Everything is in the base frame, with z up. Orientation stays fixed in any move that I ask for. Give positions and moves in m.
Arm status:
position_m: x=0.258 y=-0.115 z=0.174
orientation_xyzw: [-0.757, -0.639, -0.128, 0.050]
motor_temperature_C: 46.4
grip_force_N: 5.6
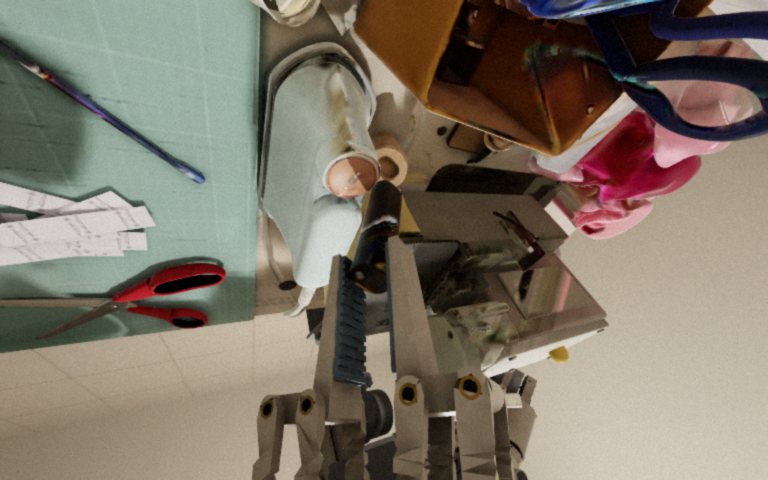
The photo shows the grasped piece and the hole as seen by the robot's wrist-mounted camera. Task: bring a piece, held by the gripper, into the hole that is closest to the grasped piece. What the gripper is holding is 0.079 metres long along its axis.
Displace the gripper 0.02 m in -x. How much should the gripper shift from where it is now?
x=-0.020 y=0.000 z=0.000

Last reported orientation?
[-0.757, -0.639, -0.128, 0.050]
